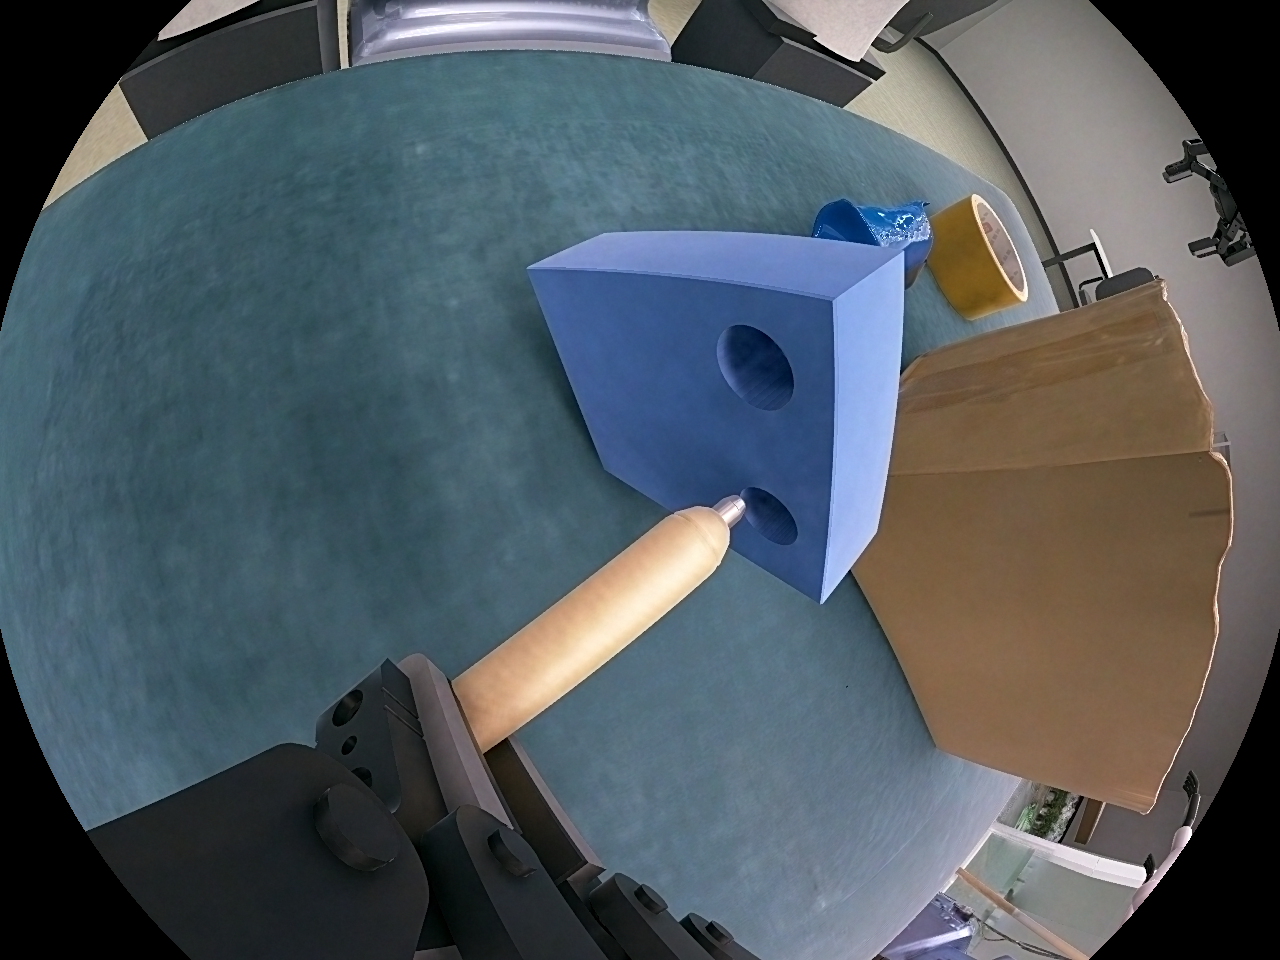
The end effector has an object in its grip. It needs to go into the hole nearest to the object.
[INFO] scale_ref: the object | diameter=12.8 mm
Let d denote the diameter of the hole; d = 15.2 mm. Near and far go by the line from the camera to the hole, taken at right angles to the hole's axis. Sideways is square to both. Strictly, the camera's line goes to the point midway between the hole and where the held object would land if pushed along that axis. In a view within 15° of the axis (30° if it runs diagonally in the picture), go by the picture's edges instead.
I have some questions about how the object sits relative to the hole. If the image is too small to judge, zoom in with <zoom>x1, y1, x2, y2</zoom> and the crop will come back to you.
<zoom>490, 290, 870, 670</zoom>
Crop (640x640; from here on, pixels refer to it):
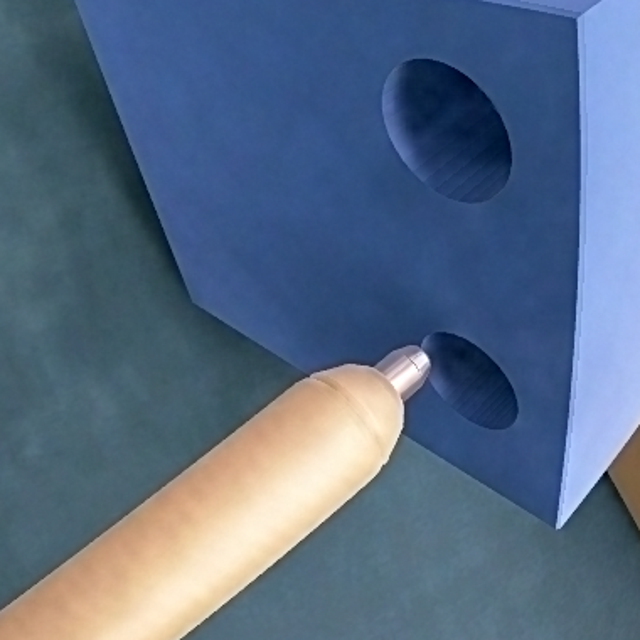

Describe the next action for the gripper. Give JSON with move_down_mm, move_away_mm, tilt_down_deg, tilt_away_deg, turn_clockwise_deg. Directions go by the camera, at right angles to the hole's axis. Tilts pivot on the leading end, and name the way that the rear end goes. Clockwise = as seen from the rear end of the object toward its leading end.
{"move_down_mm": 6.0, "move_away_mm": 7.9, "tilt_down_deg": 2, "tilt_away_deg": -3, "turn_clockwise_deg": 0}

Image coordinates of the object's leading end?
(421, 355)

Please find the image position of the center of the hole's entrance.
(467, 382)

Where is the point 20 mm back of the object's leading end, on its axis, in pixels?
(285, 471)

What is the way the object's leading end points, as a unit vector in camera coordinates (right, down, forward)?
[0.76, -0.57, 0.30]

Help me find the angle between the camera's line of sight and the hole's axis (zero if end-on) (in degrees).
60

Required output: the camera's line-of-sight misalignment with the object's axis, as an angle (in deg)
64

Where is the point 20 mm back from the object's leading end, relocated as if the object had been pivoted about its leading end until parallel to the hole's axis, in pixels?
(293, 475)
